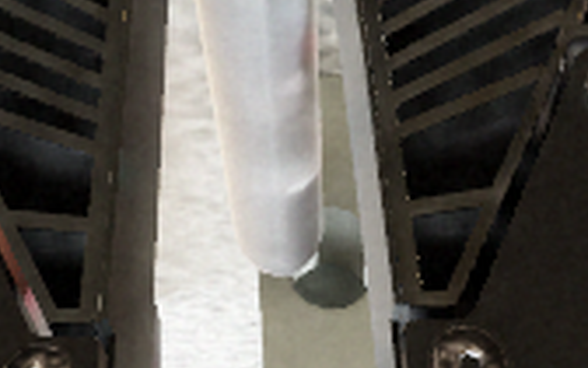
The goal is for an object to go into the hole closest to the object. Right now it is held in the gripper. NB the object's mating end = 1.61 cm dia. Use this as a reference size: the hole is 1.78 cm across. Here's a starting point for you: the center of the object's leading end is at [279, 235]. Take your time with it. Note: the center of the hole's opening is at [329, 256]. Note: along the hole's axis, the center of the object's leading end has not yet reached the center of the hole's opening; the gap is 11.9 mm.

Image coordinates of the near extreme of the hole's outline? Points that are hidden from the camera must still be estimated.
[334, 310]

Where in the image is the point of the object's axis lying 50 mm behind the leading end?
[264, 83]

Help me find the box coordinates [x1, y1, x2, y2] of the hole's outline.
[281, 205, 377, 309]

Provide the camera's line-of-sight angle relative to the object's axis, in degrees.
24 degrees

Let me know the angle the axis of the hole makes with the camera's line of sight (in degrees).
19 degrees

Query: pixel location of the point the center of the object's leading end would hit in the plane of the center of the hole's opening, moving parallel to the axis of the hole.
[282, 259]

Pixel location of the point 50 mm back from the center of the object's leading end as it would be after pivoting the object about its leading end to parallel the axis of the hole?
[265, 107]

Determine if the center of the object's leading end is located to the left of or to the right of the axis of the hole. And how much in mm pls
Left, 8.8 mm

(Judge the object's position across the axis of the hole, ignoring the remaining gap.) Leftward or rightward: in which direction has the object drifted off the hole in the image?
Leftward

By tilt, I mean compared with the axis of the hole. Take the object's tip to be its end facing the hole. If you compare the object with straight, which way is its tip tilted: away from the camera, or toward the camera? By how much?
Toward the camera, 4 degrees

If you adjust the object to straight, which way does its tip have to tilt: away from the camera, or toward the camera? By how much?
Away from the camera, 4 degrees

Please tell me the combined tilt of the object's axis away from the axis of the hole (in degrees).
4 degrees
